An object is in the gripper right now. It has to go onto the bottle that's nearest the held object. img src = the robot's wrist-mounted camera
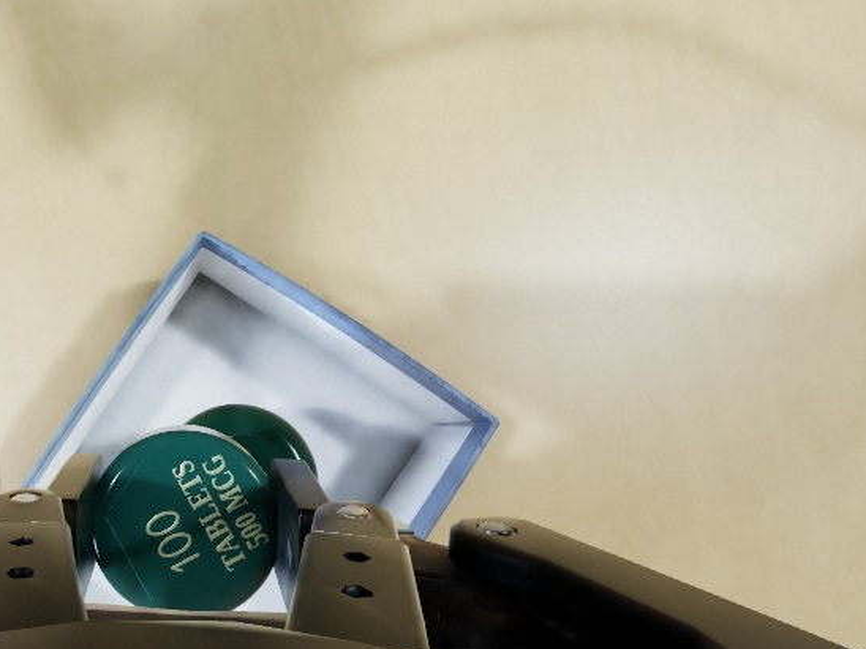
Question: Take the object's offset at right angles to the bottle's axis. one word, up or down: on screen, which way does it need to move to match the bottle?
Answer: up
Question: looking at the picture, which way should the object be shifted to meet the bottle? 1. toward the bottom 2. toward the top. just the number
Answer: 2
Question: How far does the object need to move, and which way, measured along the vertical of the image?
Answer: 1.2 mm toward the top
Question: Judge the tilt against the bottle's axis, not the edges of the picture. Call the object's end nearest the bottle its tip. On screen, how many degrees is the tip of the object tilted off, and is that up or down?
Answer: 5°, up
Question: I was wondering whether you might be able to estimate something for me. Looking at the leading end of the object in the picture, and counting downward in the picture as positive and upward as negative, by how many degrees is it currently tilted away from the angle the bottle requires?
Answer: -5°
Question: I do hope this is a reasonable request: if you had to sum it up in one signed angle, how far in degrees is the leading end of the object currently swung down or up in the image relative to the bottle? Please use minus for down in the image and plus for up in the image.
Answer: +5°
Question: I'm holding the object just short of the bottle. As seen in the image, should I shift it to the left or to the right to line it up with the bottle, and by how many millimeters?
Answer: To the right, 17.1 mm
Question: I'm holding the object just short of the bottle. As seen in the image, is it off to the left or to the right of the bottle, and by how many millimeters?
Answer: To the left, 17.1 mm
